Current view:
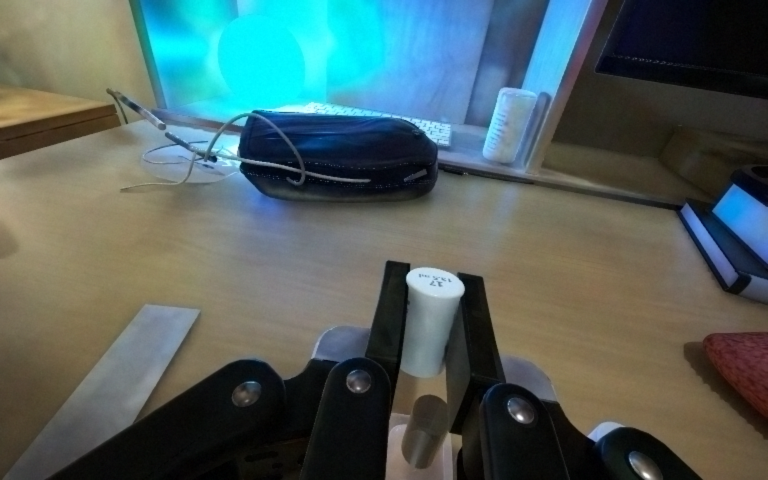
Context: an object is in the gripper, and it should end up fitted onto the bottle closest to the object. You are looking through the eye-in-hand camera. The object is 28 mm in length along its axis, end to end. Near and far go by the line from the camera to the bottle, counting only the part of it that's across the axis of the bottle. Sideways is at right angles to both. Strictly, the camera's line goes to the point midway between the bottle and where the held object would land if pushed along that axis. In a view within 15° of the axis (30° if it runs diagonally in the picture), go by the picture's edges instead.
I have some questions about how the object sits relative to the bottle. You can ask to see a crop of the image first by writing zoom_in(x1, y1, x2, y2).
zoom_in(300, 230, 550, 480)
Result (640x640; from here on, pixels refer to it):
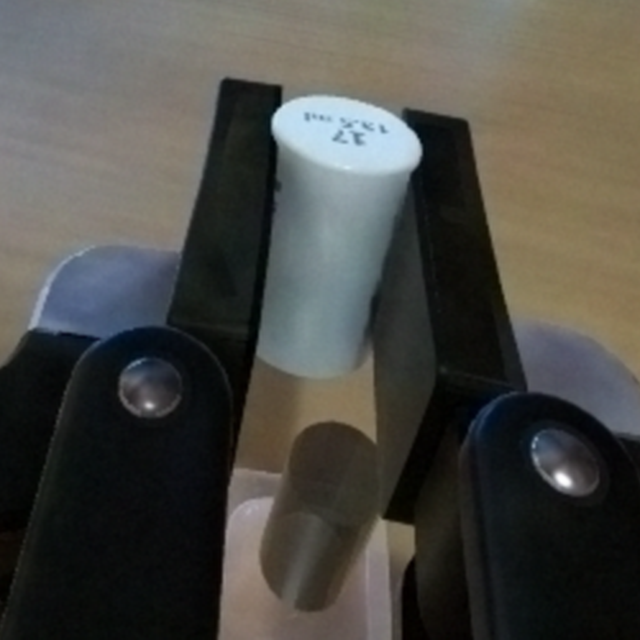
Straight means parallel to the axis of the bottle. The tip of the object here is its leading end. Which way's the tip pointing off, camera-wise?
Toward the camera.
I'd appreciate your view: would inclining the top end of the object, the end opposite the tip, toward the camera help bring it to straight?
Yes
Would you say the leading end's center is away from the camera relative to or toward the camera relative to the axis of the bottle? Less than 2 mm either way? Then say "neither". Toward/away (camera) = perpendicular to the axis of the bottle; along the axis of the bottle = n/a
away
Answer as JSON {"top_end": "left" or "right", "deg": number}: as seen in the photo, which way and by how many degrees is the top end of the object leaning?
{"top_end": "left", "deg": 4}
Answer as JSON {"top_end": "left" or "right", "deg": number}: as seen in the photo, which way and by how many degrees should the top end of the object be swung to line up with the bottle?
{"top_end": "right", "deg": 4}
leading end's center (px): (303, 325)
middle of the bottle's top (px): (339, 470)
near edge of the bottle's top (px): (324, 521)
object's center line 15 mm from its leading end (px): (326, 223)
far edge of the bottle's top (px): (352, 425)
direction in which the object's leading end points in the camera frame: [-0.14, 0.92, 0.36]
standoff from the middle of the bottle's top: 18.0 mm
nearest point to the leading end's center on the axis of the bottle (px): (370, 389)
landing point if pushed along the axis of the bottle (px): (280, 408)
